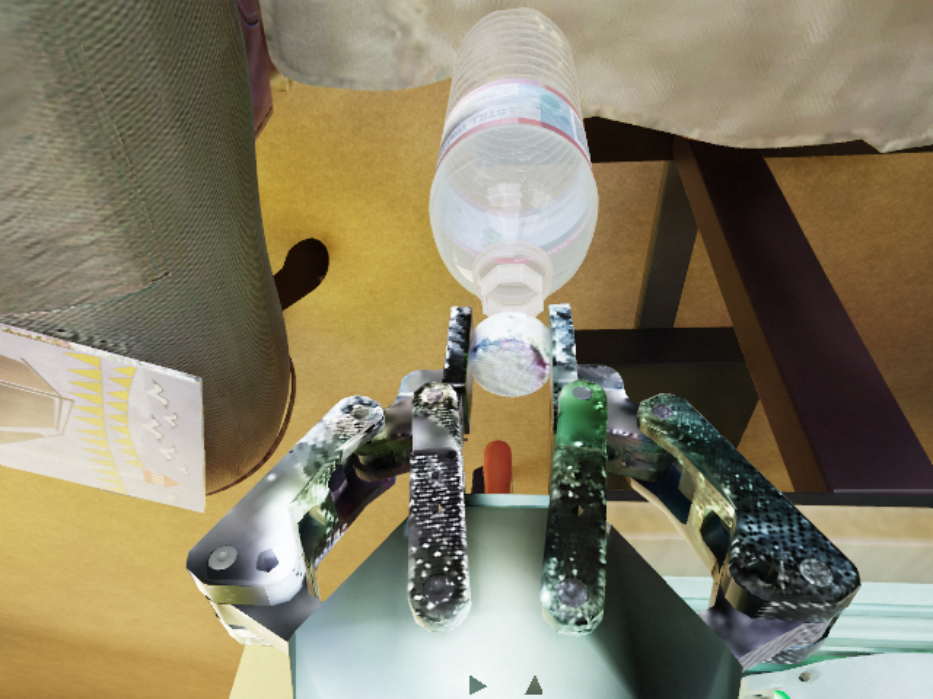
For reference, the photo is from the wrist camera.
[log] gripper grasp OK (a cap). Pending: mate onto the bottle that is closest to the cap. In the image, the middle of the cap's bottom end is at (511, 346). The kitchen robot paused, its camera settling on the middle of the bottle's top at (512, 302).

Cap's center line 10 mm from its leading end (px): (511, 365)
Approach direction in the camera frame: [0.05, -0.73, 0.68]
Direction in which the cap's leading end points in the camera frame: [0.07, -0.60, 0.79]
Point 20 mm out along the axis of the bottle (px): (512, 346)
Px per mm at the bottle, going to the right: 3.0
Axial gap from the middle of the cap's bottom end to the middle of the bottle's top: 14.2 mm
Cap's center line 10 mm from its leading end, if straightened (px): (511, 369)
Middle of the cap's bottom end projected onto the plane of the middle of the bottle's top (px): (511, 315)
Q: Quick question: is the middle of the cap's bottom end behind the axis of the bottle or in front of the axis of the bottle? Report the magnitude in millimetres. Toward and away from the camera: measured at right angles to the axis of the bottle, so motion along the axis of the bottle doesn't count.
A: 6.0 mm behind
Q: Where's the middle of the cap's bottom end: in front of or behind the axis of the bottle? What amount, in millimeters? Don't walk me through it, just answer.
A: 6.0 mm behind
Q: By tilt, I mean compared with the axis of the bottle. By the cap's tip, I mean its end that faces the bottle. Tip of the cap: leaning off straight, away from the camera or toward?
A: Away
